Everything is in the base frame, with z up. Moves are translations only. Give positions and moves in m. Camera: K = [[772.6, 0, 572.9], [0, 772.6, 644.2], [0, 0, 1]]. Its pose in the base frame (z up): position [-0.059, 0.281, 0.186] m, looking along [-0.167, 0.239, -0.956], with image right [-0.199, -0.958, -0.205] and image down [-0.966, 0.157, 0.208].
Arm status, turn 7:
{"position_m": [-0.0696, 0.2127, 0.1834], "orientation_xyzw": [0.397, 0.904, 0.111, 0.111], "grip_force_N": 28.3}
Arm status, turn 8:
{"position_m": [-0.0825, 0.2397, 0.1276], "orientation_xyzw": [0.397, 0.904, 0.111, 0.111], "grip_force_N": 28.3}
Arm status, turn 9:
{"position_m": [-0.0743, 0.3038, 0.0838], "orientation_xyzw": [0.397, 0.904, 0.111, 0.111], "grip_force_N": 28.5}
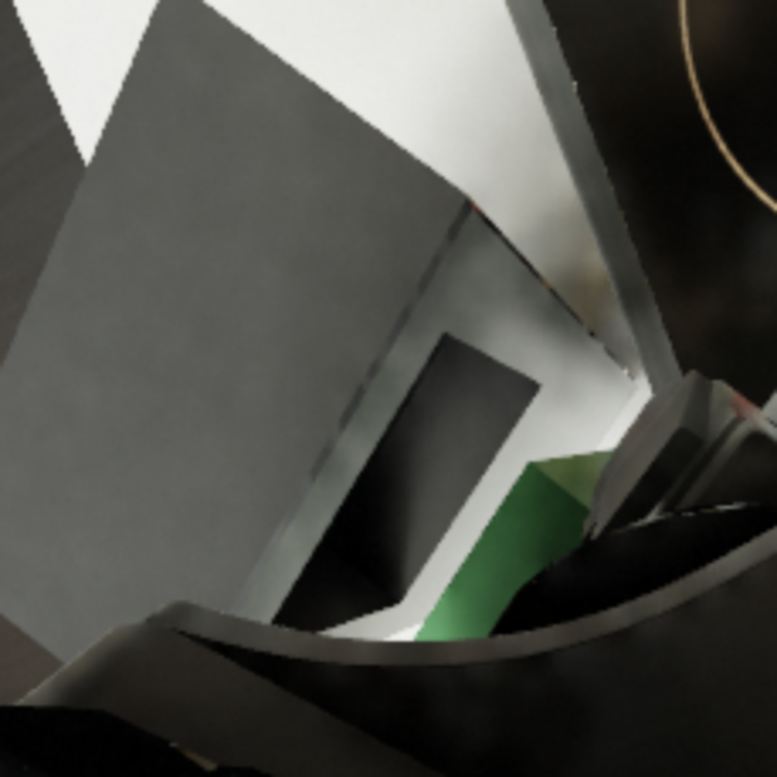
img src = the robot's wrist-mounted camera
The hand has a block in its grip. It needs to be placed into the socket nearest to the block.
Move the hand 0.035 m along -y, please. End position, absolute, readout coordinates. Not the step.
[-0.0743, 0.2688, 0.0838]
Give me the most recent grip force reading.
28.5 N
